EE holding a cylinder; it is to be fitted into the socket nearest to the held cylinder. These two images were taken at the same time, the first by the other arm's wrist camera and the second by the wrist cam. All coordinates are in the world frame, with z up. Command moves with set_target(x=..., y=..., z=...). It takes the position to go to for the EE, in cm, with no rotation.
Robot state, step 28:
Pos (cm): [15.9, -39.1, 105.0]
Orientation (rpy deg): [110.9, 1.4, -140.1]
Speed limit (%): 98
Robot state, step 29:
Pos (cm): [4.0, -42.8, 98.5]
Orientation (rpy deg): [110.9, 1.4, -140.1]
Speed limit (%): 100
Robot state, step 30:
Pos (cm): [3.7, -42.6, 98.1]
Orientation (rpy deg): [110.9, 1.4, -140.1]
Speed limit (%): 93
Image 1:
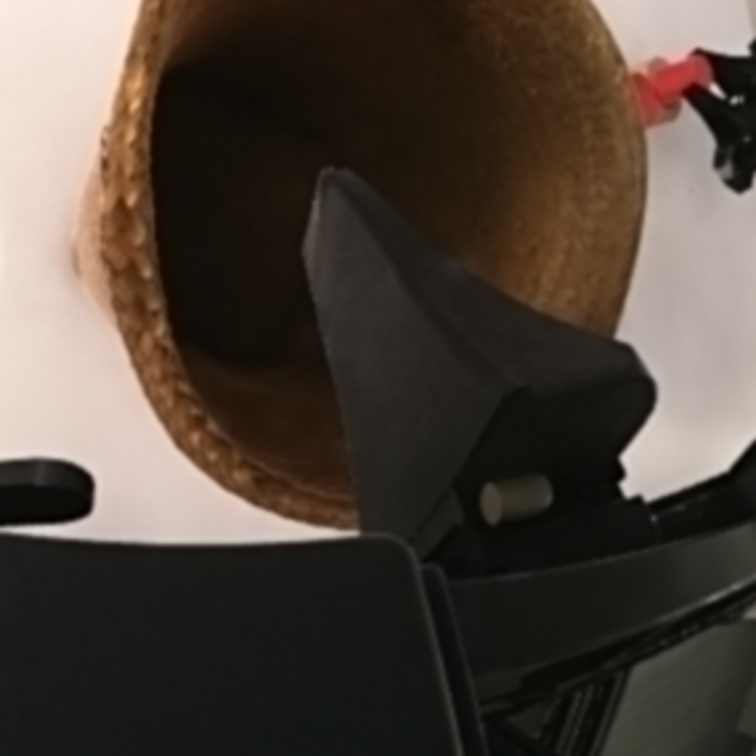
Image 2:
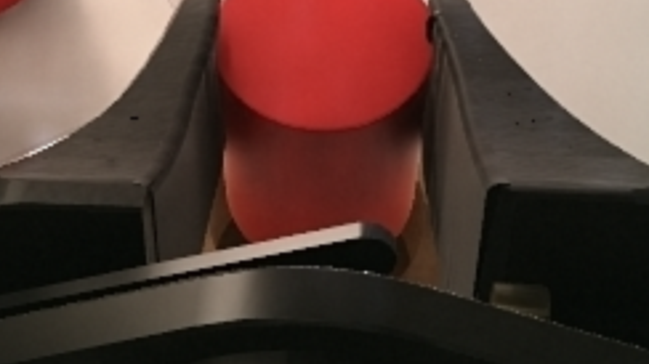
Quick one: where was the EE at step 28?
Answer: [15.9, -39.1, 105.0]
